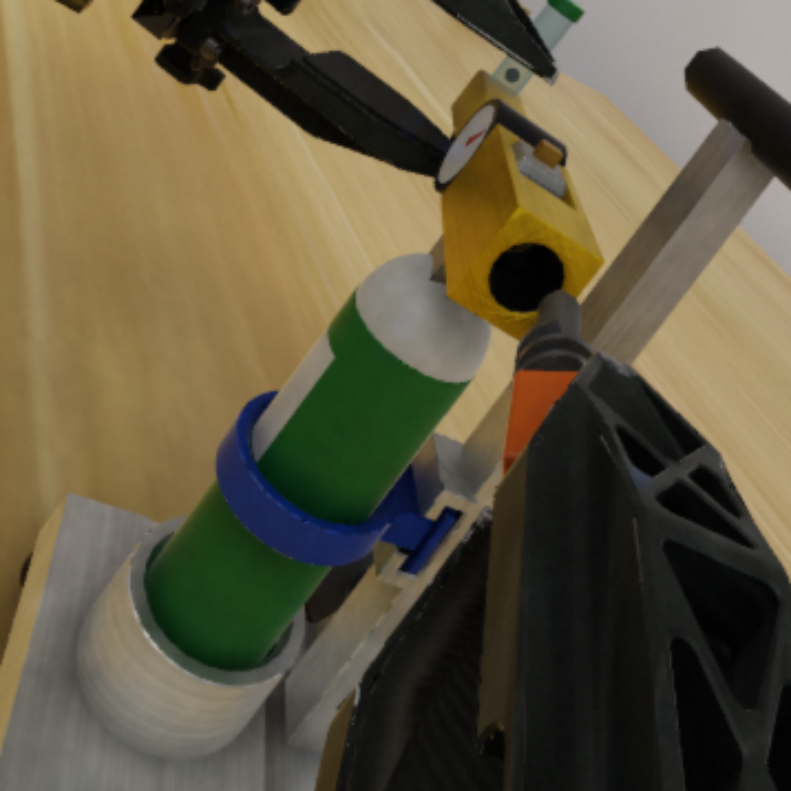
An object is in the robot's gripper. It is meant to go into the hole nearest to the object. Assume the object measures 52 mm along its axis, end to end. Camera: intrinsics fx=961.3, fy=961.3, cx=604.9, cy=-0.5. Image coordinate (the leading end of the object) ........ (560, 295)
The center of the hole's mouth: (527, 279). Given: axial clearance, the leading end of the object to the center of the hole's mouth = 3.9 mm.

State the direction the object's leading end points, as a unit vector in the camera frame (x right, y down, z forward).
[0.00, -0.27, 0.96]
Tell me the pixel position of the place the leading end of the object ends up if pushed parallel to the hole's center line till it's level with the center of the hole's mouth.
(557, 284)
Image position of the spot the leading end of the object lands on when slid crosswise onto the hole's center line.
(530, 290)
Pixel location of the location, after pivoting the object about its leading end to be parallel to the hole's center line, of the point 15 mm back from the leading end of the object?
(573, 345)
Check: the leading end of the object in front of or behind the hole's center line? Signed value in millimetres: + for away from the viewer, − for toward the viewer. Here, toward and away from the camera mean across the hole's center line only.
2.4
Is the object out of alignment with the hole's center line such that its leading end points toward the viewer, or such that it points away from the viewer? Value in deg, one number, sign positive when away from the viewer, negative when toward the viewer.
-1
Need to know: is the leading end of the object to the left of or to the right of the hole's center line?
right
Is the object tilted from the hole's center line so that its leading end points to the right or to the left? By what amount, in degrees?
11° right
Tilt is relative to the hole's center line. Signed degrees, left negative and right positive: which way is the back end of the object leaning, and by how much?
-11°
